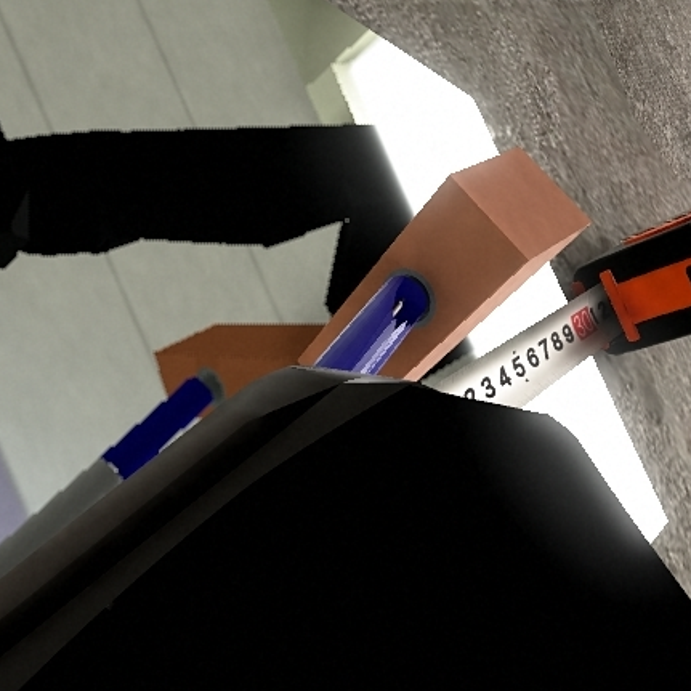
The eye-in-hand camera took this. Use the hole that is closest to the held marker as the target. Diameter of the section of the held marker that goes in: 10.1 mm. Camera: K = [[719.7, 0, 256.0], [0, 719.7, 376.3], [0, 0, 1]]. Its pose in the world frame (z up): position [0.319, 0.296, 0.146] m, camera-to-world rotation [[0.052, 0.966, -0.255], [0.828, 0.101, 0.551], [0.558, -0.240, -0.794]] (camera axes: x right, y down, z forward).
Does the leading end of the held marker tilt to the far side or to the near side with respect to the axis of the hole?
Far side
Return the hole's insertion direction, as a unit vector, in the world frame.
[-0.49, 0.87, 0.00]
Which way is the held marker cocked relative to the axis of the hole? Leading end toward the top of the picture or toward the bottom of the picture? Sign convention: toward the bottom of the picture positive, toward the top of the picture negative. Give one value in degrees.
-13
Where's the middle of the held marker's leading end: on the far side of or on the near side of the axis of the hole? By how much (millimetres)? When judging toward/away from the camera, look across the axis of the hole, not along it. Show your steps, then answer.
Leading end at (404, 297), hole at (408, 299)
Gap along the axis ≈ 2.6 mm
Pushed straight in, it lands at (411, 293)
Its miss has a component of 5.8 px to the near side
Scale that way ≈ 3.74 px/mm
Offset = 5.8 / 3.74 = 1.6 mm
=> Near side, 1.6 mm
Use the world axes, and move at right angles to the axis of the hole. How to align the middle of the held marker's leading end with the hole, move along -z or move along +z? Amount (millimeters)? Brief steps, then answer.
Move toward the bottom of the picture ≈ 0.7 mm, along [0.87, 0.49, 0.07]
Move to the far side ≈ 1.5 mm, along [0.06, 0.03, -1.00]
z: 0.7 × 0.07 + 1.5 × -1.0 = -1.5 mm
=> -z, 1.5 mm
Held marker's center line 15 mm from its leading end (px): (374, 333)
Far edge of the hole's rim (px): (390, 308)
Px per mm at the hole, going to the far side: 3.7
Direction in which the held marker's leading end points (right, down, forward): [0.53, -0.55, 0.65]
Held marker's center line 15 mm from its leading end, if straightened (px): (361, 321)
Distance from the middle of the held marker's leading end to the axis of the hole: 1.7 mm
